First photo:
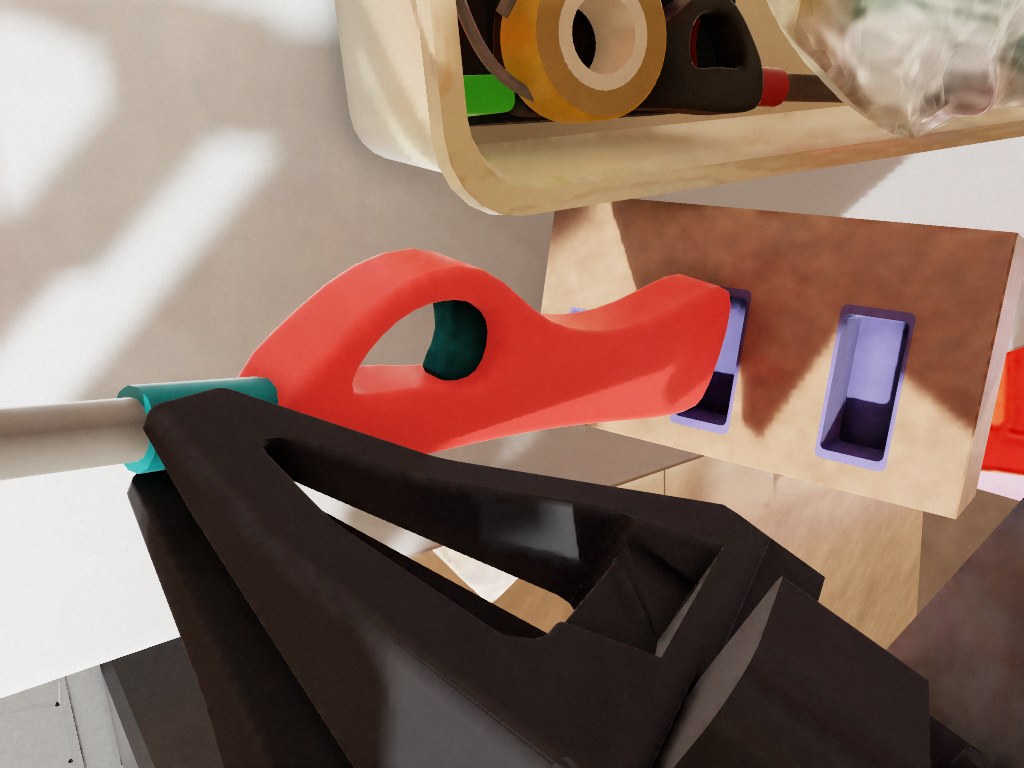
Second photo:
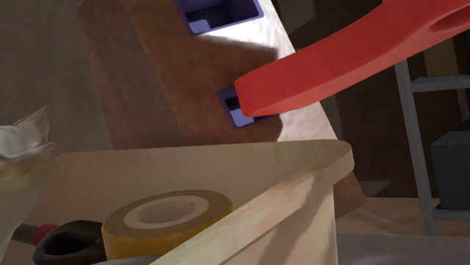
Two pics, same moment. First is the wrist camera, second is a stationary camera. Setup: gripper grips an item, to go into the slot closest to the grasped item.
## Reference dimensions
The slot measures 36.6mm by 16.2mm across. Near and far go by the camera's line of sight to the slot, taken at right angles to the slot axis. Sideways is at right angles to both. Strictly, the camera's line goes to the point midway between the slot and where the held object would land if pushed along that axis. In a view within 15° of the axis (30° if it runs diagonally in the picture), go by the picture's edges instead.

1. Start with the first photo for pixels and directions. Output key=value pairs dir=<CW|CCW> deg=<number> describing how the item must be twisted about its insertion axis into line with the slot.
dir=CCW deg=8.5

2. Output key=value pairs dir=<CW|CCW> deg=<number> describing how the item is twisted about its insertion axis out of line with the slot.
dir=CW deg=8.5

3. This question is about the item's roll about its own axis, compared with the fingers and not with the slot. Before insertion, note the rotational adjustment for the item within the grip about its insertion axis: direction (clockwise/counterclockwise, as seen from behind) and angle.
Clockwise, 16.5°

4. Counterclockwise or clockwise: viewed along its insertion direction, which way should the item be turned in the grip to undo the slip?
It should be turned clockwise in the grip.

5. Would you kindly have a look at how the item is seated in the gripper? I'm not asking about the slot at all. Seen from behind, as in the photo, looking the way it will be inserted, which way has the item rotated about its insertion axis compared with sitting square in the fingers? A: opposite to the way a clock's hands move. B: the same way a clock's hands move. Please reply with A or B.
A

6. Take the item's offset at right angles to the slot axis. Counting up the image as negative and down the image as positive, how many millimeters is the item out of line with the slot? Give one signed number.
-4.9 mm

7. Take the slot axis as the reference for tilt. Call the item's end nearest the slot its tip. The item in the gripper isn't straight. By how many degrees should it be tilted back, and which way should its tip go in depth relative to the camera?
5.0°, tip away from the camera

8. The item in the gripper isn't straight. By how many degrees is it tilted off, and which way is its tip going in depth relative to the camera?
5.0°, tip toward the camera
